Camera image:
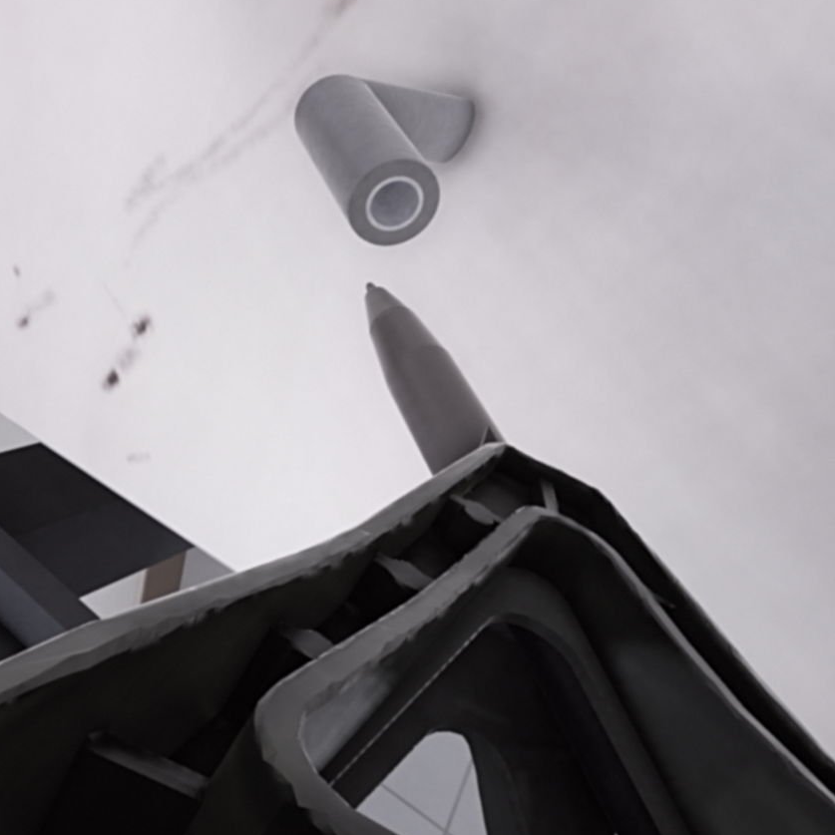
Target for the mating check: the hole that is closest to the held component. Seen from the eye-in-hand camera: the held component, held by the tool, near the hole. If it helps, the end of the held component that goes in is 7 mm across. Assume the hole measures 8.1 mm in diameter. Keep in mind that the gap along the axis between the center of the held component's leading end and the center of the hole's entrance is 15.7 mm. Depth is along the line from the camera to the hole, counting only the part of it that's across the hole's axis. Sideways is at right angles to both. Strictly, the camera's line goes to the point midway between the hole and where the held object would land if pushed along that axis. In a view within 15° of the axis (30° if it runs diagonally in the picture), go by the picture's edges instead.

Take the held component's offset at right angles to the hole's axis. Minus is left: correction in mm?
9.7 mm
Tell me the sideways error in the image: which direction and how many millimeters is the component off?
Left, 9.7 mm
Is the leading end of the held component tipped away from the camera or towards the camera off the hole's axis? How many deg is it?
away, 3°
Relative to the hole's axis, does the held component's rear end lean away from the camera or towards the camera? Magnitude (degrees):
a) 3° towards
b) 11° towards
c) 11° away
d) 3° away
a
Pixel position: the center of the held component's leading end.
(368, 284)
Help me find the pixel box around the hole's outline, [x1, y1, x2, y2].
[370, 180, 418, 226]
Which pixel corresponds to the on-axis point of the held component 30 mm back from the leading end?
(443, 414)
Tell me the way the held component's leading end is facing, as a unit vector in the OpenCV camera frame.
[-0.34, -0.61, 0.71]
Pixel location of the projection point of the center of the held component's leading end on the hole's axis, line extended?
(431, 258)
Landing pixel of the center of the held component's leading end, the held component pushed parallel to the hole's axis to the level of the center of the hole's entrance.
(336, 227)
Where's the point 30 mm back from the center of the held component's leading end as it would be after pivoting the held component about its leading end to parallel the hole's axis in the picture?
(447, 423)
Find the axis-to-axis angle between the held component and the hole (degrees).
4°
